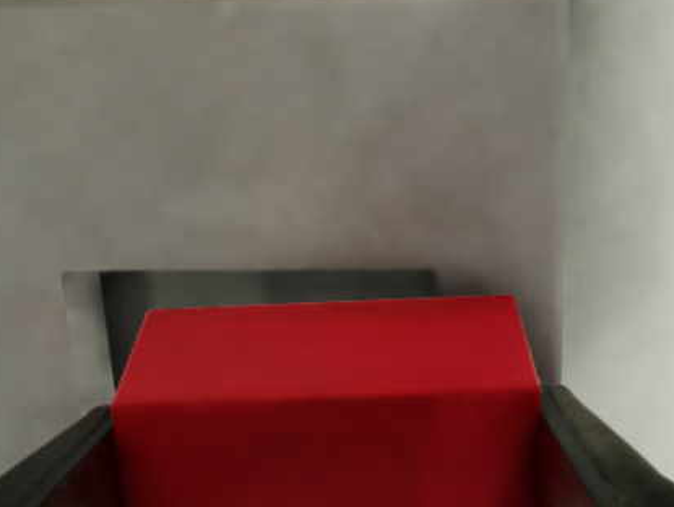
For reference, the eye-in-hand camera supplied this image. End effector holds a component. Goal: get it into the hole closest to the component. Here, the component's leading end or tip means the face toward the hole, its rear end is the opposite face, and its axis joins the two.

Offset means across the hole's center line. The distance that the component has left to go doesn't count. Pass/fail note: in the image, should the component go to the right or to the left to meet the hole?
To the left
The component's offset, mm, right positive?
12 mm
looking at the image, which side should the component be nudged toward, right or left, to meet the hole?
left
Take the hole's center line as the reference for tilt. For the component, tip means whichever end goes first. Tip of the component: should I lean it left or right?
Right.
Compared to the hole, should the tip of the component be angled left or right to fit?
Right.
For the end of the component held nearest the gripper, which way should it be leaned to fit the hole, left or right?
left
